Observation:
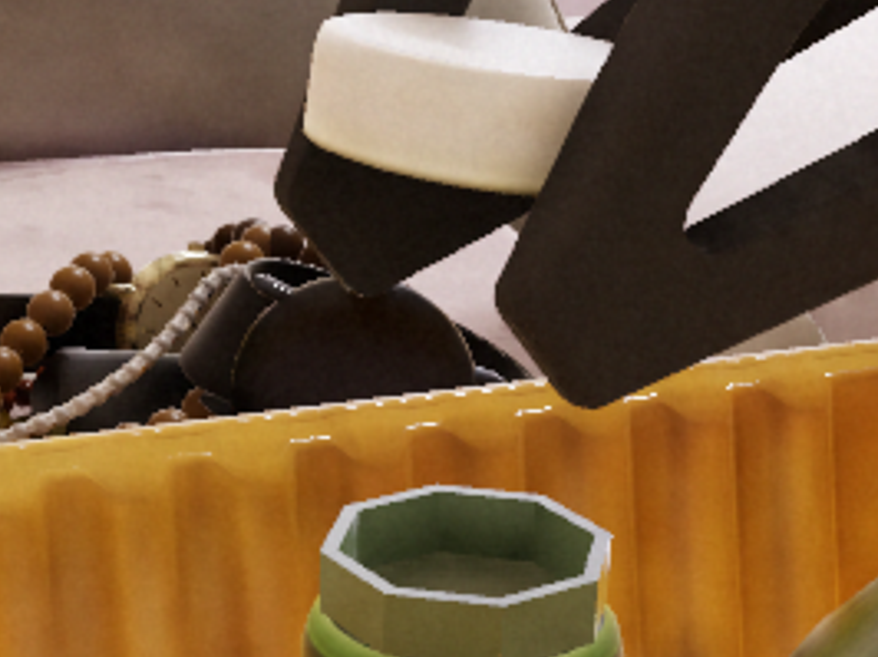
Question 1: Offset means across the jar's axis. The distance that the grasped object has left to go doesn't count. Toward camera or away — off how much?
2.9 mm away from the camera.

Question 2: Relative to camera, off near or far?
Far

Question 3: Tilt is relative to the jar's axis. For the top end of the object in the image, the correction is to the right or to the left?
left

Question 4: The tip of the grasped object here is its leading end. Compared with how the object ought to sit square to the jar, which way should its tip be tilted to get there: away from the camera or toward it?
Away from the camera

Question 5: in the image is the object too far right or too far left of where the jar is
too far right
